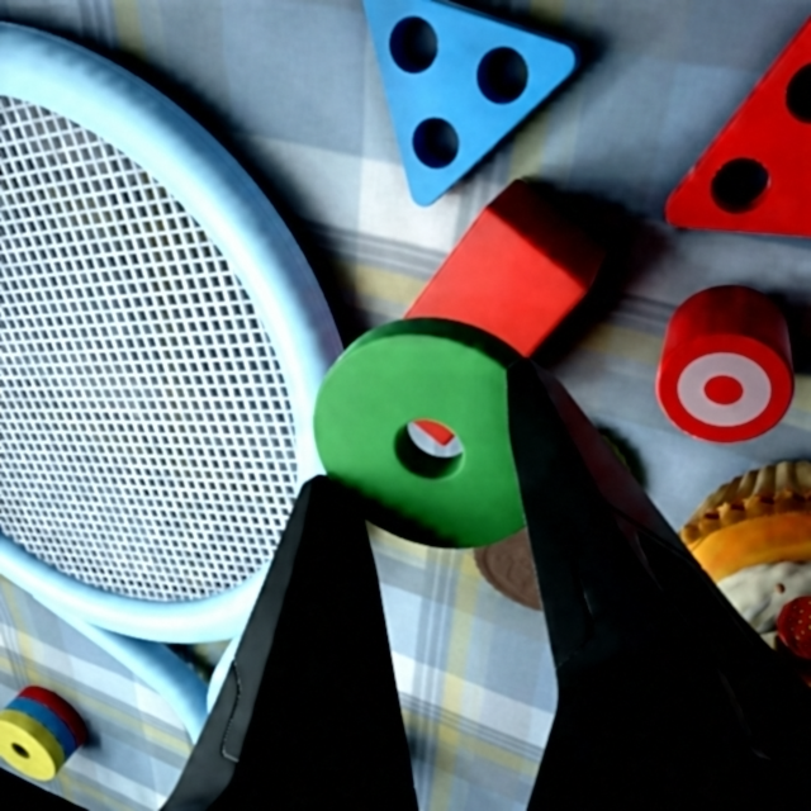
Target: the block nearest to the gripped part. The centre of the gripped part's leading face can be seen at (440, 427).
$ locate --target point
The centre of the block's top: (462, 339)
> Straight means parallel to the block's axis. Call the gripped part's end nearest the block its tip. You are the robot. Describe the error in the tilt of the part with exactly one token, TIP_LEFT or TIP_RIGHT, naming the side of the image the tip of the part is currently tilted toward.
TIP_LEFT

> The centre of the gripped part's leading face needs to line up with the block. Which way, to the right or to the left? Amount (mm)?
10 mm left

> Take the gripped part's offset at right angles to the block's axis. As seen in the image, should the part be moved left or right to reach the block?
Left

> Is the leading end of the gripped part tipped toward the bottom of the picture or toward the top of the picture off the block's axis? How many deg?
1° up

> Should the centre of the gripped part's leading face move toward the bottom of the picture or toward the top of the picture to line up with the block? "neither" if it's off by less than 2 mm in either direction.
down
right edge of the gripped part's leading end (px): (562, 447)
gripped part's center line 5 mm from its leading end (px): (432, 442)
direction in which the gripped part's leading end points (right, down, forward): [0.29, -0.49, 0.82]
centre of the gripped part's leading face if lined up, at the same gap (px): (387, 439)
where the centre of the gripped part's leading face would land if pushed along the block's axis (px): (506, 326)
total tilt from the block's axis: 4°
